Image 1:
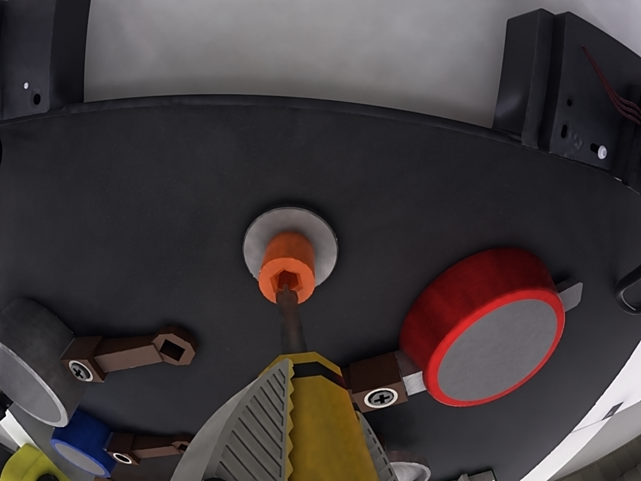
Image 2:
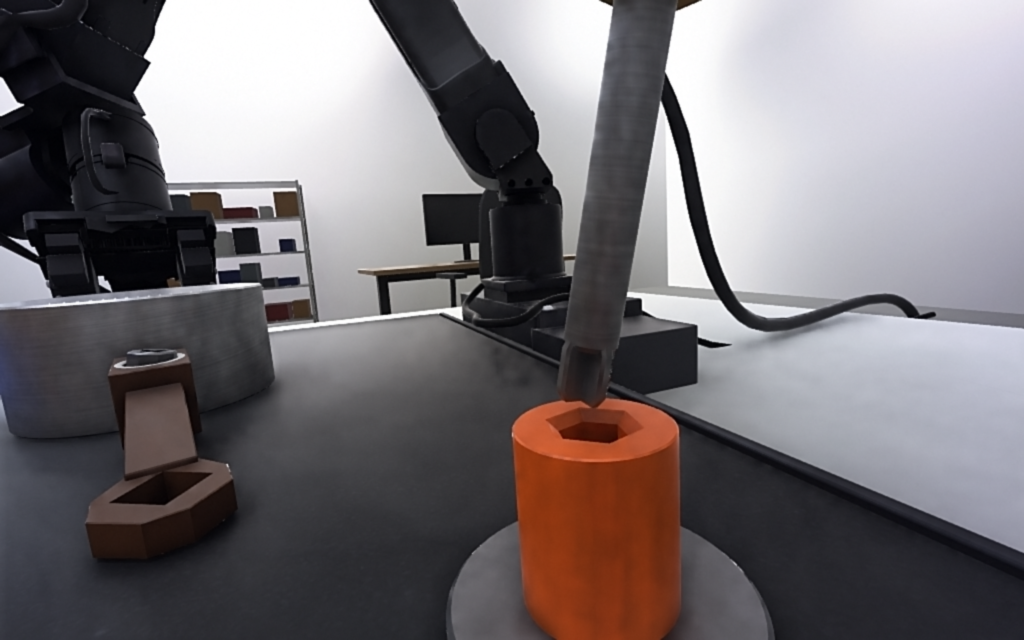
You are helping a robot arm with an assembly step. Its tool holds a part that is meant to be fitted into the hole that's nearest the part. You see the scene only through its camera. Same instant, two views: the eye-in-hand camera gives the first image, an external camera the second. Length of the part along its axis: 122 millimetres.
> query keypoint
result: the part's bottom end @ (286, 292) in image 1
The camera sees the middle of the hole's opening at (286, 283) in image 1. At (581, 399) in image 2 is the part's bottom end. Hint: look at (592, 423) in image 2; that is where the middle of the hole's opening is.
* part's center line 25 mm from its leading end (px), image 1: (289, 318)
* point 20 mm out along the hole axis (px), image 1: (283, 307)
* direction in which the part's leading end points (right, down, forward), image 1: [-0.16, -0.28, 0.95]
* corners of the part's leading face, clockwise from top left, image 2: (563, 388), (605, 397), (601, 411), (555, 401)
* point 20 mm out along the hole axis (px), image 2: (588, 308)
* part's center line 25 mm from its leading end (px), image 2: (605, 251)
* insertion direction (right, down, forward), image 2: [0.06, 0.99, 0.15]
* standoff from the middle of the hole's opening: 5 mm
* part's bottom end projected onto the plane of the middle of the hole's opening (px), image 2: (582, 426)
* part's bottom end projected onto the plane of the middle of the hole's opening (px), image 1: (286, 286)
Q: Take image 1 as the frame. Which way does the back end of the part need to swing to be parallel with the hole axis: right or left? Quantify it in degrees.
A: left, 6°
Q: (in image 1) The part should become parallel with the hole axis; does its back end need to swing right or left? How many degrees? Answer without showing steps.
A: left, 6°
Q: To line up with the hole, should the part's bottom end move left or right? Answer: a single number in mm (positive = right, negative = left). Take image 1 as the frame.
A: 0
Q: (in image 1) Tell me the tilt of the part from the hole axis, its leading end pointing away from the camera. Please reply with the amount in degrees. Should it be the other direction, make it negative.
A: 9
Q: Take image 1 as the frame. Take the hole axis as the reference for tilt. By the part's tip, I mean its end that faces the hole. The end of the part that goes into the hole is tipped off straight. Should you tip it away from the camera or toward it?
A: toward
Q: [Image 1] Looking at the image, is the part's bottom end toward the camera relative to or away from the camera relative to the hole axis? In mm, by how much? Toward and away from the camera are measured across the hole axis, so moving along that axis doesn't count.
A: away, 2 mm
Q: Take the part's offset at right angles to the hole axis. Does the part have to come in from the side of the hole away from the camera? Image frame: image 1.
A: Yes
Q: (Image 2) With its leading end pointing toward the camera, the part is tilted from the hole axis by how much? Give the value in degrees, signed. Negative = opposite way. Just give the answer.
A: -1
